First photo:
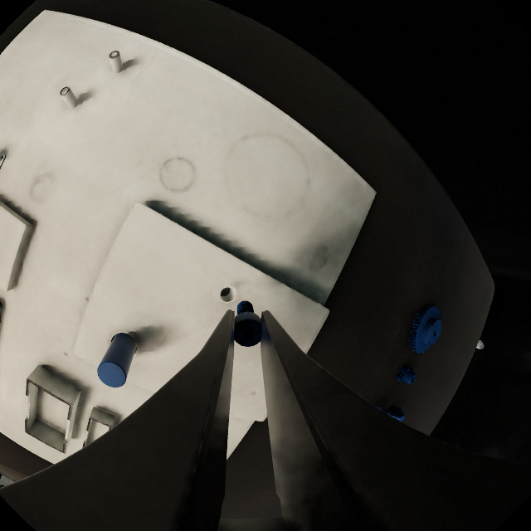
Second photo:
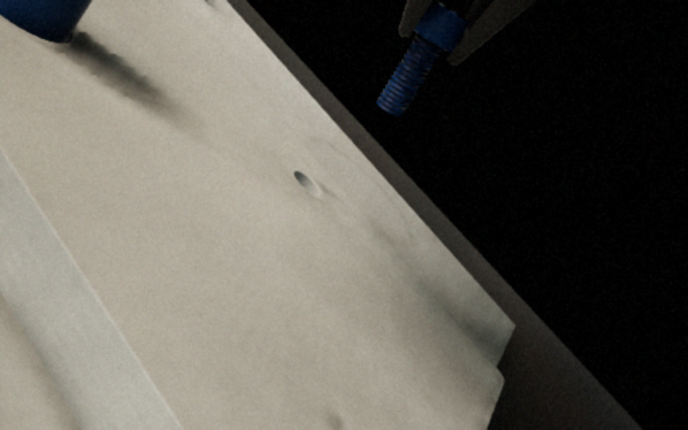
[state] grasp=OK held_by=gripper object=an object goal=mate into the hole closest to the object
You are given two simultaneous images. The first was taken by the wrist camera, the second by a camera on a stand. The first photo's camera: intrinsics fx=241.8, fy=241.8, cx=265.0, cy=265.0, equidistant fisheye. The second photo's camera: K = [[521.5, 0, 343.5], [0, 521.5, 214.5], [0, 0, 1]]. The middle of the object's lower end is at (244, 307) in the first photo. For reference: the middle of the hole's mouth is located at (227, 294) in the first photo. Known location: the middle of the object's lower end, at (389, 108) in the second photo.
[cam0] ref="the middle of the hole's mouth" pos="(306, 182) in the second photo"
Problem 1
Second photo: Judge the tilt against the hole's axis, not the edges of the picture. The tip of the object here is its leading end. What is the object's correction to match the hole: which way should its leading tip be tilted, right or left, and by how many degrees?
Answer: Left, 11.8 degrees
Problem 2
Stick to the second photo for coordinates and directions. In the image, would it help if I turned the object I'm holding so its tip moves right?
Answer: No
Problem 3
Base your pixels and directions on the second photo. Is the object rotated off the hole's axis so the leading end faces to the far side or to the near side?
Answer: far side
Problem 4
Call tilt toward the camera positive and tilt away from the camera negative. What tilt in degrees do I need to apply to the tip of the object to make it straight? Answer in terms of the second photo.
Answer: +6.3°
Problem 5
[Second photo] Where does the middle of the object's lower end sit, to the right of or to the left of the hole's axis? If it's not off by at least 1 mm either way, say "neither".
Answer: right
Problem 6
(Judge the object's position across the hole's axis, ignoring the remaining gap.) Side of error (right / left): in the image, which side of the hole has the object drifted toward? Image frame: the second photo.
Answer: Right
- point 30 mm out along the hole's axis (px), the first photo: (239, 308)
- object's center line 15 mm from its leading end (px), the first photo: (246, 320)
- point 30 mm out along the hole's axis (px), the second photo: (381, 102)
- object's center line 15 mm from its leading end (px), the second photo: (420, 57)
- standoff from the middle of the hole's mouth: 30 mm
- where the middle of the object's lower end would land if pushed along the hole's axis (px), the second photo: (314, 188)
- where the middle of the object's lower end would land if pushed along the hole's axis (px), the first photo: (231, 293)
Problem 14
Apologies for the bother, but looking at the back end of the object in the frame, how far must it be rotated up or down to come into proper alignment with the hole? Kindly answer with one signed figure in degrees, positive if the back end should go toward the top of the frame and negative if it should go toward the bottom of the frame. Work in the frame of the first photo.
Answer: +4.0°
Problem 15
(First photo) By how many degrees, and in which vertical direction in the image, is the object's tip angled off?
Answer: 4.0° up
